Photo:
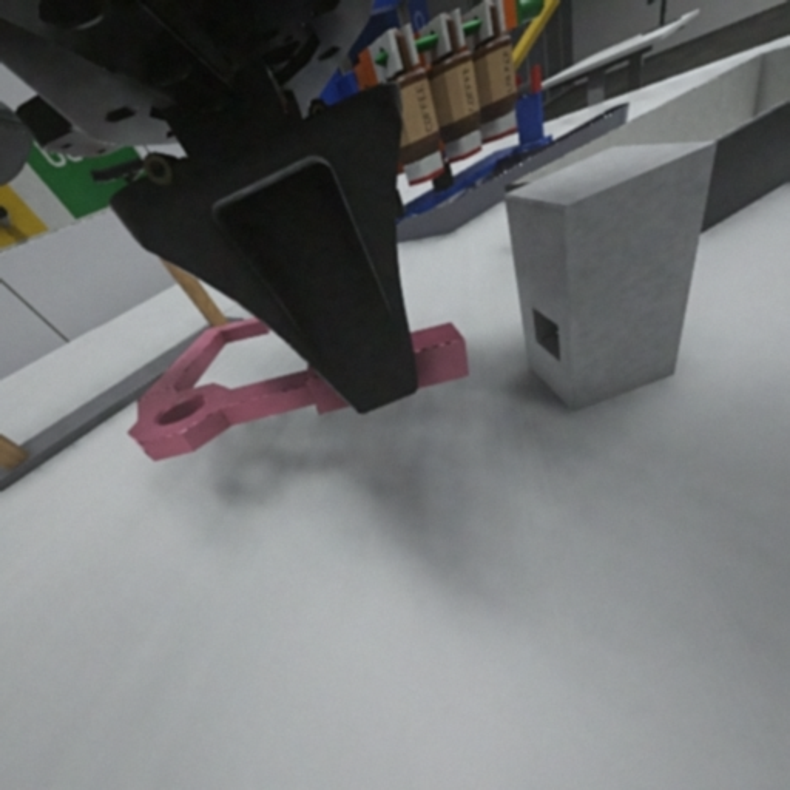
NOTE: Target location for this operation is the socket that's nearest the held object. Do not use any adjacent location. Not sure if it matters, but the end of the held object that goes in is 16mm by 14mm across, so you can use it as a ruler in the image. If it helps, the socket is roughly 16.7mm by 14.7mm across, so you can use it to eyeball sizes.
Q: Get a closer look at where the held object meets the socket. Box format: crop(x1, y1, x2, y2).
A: crop(380, 240, 580, 440)
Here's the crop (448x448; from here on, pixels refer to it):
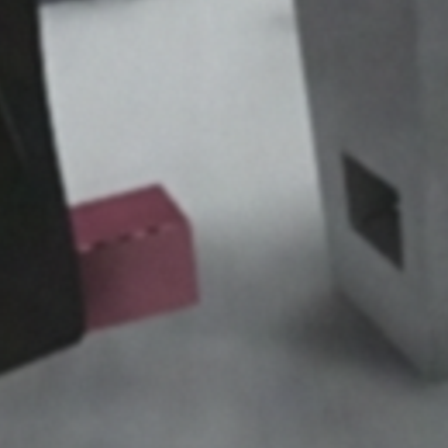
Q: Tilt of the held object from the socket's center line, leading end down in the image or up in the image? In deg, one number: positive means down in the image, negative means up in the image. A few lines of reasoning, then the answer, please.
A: Leading end at [180, 241]
10 mm back along its center line: [117, 258]
If it were straight, that would be at [119, 266]
The difference has a component of 8.5 px up in the image
At about 6.53 px/mm, that's 8.5 / 6.53 = 1.3 mm
Its tail end leans asin(1.3 / 10) = 7° that way, so its leading end points down in the image
Answer: 7
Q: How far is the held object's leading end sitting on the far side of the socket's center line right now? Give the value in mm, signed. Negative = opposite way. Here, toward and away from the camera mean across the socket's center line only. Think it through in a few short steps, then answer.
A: Leading end at [180, 241], socket at [371, 210]
Gap along the axis ≈ 29.7 mm
Pushed straight in, it lands at [365, 166]
Its miss has a component of 9.9 px closer to the camera
Scale that way ≈ 2.7 px/mm
Offset = 9.9 / 2.7 = 3.7 mm
Answer: -3.7
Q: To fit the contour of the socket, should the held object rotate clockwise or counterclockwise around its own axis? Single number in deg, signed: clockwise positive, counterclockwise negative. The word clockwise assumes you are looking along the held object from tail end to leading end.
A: 3
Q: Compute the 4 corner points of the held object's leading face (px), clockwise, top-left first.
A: [160, 181], [191, 220], [200, 305], [170, 259]
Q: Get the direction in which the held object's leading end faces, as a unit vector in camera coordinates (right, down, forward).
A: [0.97, -0.25, 0.00]
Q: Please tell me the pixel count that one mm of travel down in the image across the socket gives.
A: 6.5
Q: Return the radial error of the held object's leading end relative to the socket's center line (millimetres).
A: 7.5 mm
